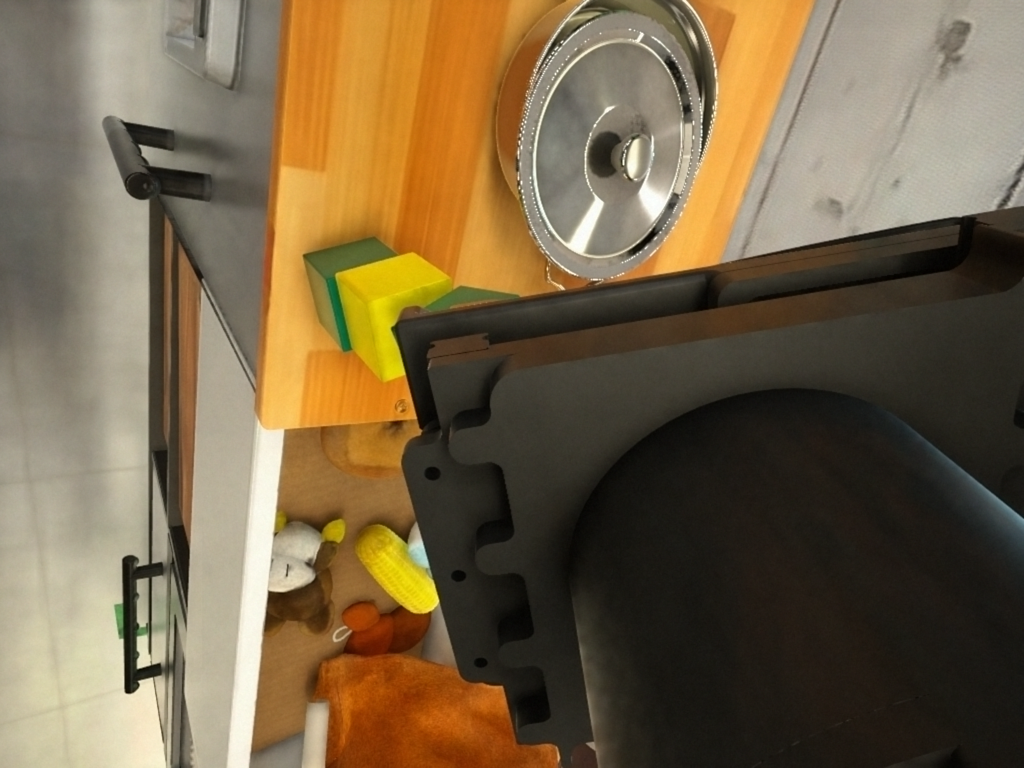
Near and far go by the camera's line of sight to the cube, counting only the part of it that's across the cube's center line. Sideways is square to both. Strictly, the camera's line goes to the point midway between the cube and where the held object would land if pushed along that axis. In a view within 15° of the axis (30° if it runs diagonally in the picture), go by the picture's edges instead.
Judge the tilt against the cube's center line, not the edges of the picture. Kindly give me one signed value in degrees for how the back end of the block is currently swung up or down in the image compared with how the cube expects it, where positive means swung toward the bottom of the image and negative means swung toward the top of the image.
-14.8°
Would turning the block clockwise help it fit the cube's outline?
Yes.
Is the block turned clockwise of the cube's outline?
No.
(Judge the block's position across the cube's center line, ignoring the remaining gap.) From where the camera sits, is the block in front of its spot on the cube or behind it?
behind
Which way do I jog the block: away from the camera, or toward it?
toward
